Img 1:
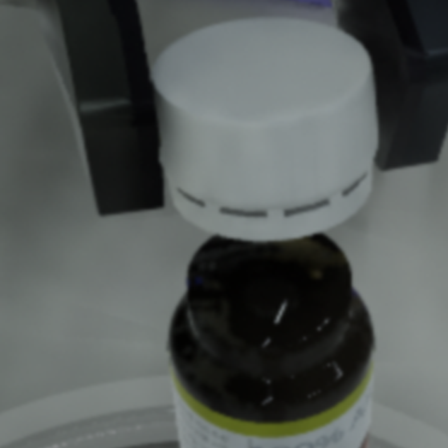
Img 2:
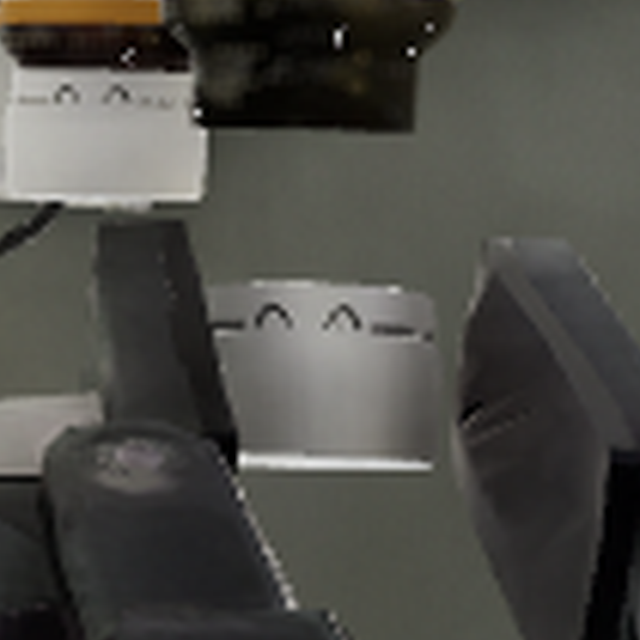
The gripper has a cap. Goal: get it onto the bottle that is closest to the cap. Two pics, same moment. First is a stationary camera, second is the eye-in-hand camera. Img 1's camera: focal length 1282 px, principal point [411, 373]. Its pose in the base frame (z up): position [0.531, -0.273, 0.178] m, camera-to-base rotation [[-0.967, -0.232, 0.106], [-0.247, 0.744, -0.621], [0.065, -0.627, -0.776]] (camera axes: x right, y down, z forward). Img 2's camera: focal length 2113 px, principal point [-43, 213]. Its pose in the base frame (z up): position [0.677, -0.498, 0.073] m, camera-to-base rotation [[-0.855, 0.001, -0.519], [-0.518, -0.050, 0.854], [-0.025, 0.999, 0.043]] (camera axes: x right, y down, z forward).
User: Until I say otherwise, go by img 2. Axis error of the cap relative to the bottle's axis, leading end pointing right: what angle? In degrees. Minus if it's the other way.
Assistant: -1
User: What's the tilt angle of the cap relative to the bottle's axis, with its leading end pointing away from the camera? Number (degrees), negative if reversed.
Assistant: 10
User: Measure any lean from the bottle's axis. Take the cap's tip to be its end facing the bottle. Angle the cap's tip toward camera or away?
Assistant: toward
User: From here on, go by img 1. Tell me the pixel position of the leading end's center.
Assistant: [272, 184]
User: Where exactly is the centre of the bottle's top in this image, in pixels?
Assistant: [269, 277]
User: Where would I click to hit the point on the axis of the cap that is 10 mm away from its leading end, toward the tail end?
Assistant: [264, 97]
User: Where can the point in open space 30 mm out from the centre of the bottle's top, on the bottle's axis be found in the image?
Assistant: [263, 55]
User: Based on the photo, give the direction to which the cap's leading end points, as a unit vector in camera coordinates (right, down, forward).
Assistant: [0.00, 0.75, 0.66]
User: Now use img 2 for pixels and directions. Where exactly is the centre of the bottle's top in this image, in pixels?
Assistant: [302, 130]
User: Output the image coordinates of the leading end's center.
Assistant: [305, 296]
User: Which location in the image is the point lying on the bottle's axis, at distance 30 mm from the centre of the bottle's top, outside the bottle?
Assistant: [291, 495]
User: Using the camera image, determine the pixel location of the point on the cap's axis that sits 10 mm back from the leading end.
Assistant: [303, 419]
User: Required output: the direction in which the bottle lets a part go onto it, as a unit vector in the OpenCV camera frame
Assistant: [0.03, -1.00, -0.04]
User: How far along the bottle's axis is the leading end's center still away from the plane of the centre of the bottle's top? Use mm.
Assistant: 13.6 mm
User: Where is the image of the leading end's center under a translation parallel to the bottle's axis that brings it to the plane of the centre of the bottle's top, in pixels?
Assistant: [310, 130]
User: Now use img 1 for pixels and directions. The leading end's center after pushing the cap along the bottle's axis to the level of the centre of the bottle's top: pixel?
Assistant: [274, 274]
